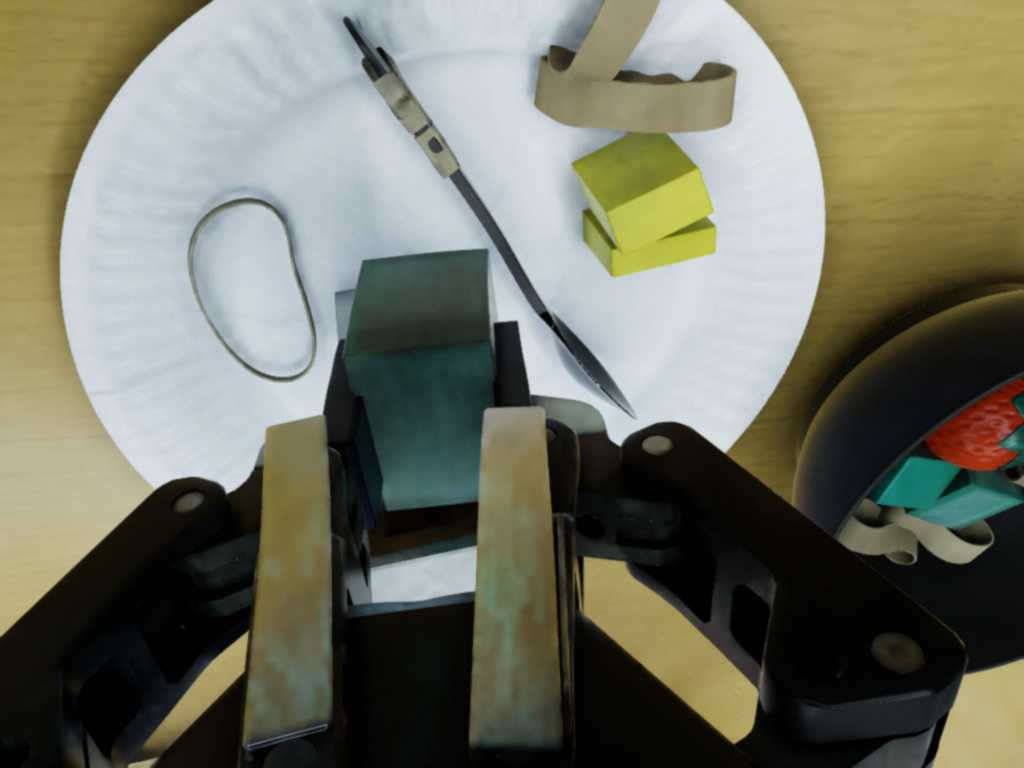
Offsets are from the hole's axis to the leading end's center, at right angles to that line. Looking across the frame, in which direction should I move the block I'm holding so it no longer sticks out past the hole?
To the left.

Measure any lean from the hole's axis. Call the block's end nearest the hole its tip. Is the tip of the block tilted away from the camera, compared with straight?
No

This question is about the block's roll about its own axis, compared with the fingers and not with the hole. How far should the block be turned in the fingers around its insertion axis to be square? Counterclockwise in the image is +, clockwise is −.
2°

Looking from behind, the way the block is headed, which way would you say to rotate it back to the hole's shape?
Counterclockwise.

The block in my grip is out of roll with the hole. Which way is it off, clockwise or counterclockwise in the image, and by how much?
Clockwise, by 10°.

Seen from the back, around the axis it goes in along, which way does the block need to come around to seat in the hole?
Counterclockwise
